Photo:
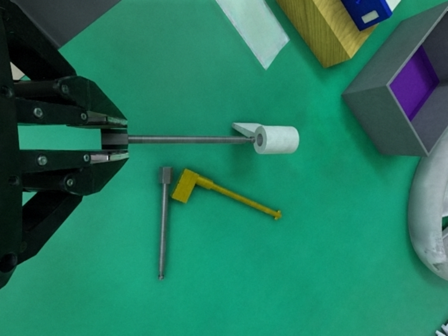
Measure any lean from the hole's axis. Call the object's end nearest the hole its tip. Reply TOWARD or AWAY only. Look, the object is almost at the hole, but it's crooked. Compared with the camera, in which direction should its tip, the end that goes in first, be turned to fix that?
TOWARD
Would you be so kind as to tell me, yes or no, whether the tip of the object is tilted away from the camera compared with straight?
Yes
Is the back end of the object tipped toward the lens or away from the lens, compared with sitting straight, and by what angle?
Toward the lens, 5°
